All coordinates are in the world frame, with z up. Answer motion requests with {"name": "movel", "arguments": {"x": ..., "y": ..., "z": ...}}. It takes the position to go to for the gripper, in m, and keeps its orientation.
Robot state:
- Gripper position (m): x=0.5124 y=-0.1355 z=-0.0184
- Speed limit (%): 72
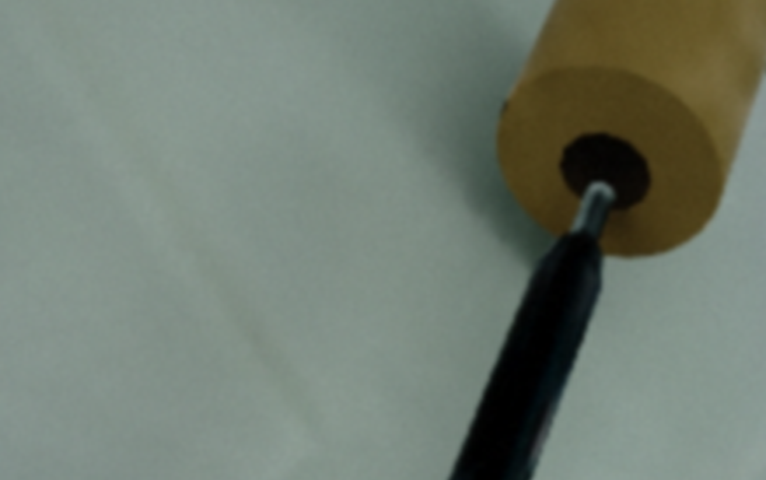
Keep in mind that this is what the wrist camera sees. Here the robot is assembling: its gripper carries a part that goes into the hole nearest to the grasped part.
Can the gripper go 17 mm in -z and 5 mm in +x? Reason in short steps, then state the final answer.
Now at x=0.5124 y=-0.1355 z=-0.0184
Move by x=0.0050 y=0.0000 z=-0.0170
x: 0.5124 + 0.0050 = 0.5174
y: -0.1355 + 0.0000 = -0.1355
z: -0.0184 - 0.0170 = -0.0354
So: {"name": "movel", "arguments": {"x": 0.5174, "y": -0.1355, "z": -0.0354}}
